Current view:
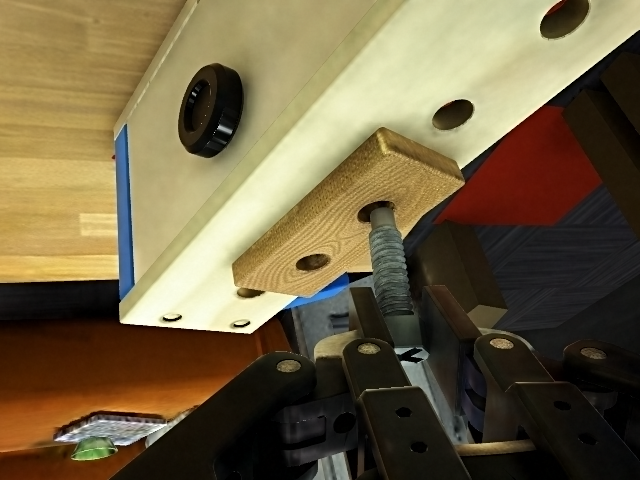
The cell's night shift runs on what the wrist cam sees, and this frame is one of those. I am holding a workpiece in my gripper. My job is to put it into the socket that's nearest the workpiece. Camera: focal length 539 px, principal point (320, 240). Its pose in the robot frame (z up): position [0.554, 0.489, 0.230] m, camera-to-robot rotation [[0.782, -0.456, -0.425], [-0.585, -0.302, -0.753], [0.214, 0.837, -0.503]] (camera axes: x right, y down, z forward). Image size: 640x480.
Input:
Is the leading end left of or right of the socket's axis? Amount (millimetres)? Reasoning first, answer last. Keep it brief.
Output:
Leading end at (381, 213), socket at (376, 212)
Gap along the axis ≈ 1.6 mm
Pushed straight in, it lands at (380, 209)
Its miss has a component of 5.0 px right
Scale that way ≈ 2.87 px/mm
Offset = 5.0 / 2.87 = 1.7 mm
=> right, 1.7 mm
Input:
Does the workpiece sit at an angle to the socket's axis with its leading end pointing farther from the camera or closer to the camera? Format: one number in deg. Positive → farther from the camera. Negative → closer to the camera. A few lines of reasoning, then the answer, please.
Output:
If it were straight, the workpiece would be seen about 59° from end-on
It's seen about 56° from end-on
Its back end leans 59 - 56 = 3° closer to the camera, so its leading end points farther from the camera
=> 3
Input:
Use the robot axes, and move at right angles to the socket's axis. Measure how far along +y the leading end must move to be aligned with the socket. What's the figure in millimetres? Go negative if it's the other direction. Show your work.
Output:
Move right ≈ -1.8 mm, along [0.93, -0.37, 0.00]
Move farther from the camera ≈ 0.8 mm, along [-0.37, -0.93, 0.00]
y: -1.8 × -0.37 + 0.8 × -0.93 = -0.1 mm
=> -0.1
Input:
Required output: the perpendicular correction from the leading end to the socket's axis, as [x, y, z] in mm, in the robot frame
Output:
[-1.9, -0.1, 0.0]
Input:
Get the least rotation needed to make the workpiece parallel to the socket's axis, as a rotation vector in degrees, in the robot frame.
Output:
[6, 7, 0]
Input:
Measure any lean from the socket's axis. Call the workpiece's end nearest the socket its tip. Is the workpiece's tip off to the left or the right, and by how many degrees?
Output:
The right, 9°
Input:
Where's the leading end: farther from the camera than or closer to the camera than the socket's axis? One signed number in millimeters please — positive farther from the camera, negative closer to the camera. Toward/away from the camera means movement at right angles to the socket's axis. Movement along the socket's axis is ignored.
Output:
-0.8
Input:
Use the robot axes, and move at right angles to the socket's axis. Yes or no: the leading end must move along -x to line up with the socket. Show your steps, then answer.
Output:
Move right ≈ -1.8 mm, along [0.93, -0.37, 0.00]
Move farther from the camera ≈ 0.8 mm, along [-0.37, -0.93, 0.00]
x: -1.8 × 0.93 + 0.8 × -0.37 = -2.0 mm
=> yes
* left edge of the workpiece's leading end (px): (369, 215)
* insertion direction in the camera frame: [-0.21, -0.84, 0.50]
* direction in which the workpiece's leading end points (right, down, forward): [-0.05, -0.85, 0.53]
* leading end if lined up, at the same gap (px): (377, 216)
